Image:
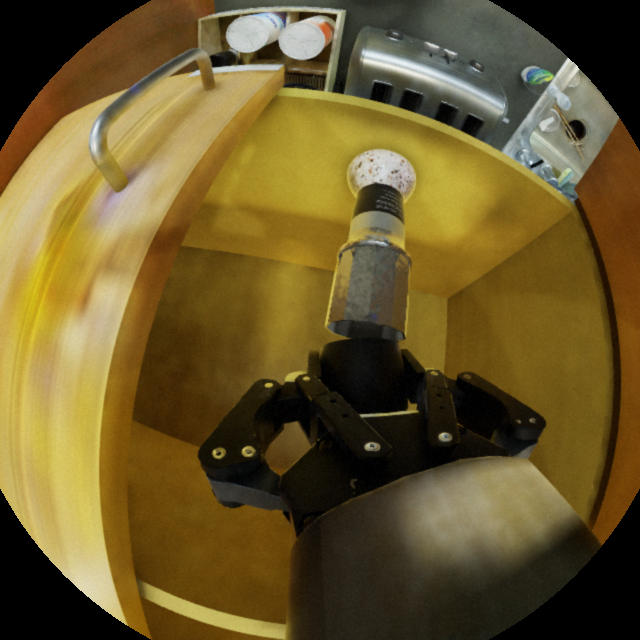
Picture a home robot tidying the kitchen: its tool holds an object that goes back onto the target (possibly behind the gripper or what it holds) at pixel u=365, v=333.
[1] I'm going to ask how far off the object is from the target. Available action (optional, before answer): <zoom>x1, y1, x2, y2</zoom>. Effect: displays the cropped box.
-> <zoom>290, 290, 450, 450</zoom>
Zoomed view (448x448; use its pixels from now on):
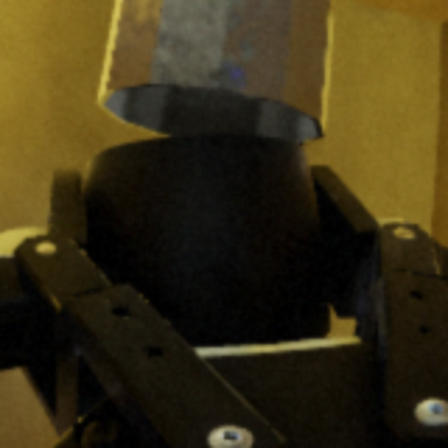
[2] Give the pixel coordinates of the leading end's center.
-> [196, 157]
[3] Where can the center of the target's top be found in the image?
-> [210, 121]
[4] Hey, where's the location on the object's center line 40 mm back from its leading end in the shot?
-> [202, 329]
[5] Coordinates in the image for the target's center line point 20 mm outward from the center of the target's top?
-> [196, 212]
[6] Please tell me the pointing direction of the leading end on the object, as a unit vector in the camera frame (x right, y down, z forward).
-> [-0.01, -0.95, 0.30]
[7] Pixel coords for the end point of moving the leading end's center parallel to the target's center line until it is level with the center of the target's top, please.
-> [200, 133]
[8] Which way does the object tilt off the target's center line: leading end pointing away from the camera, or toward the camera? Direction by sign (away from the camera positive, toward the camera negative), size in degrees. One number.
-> +0.1
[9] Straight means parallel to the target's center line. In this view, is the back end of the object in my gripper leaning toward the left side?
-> No
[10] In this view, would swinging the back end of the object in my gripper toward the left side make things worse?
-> No
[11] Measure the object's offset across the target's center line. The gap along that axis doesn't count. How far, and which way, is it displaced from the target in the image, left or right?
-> 2 mm left
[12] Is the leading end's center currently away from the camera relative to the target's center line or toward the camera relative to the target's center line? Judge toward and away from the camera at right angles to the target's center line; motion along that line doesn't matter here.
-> away
